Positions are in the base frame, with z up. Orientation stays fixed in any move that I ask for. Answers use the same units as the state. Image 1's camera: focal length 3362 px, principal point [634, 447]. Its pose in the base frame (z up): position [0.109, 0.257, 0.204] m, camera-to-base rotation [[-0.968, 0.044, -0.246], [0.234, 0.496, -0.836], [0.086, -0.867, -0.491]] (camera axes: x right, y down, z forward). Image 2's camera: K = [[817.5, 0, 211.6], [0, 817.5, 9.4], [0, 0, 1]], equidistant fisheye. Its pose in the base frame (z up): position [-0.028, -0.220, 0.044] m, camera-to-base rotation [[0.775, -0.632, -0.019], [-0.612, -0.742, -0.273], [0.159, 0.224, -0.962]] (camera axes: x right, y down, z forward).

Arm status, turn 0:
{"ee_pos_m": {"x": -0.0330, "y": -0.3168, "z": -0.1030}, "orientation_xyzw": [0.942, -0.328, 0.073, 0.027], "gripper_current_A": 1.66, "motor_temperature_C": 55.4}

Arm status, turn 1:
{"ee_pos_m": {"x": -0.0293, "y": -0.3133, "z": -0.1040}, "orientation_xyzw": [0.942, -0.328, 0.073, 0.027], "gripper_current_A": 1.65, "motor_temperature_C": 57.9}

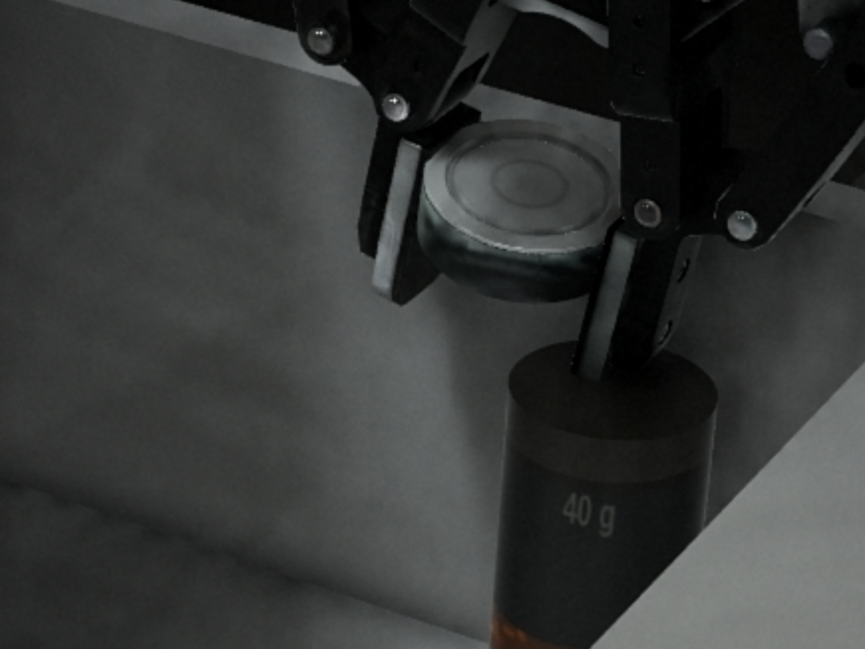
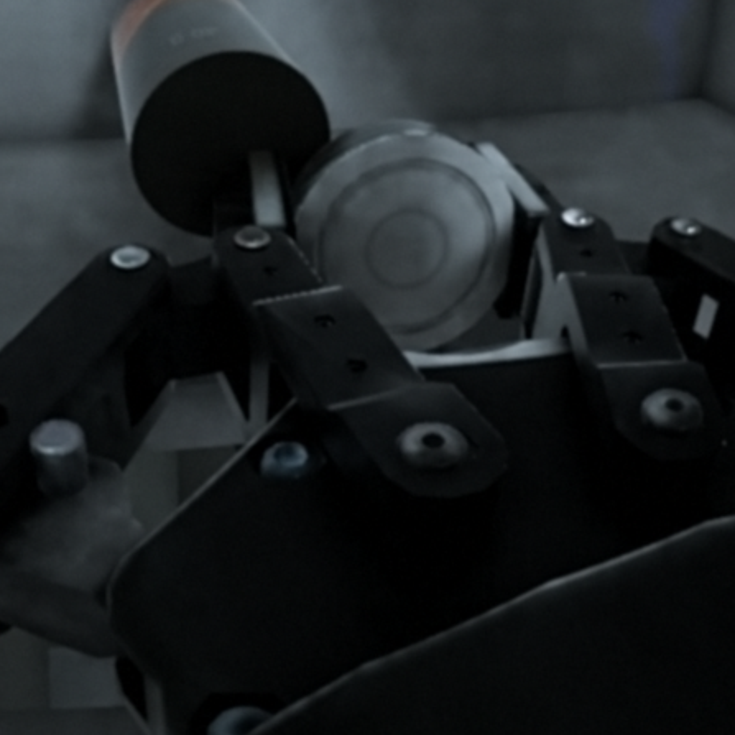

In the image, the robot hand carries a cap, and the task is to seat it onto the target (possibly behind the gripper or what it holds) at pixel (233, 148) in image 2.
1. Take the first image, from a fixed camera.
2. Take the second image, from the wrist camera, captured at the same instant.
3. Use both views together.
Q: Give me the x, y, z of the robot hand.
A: {"x": -0.0293, "y": -0.3133, "z": -0.1040}

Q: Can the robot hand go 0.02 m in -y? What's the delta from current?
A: {"x": 0.0000, "y": -0.0200, "z": 0.0000}

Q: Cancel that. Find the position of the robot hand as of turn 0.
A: {"x": -0.0330, "y": -0.3168, "z": -0.1030}

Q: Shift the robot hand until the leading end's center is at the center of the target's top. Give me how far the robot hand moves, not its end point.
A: {"x": -0.0145, "y": 0.0227, "z": -0.0216}
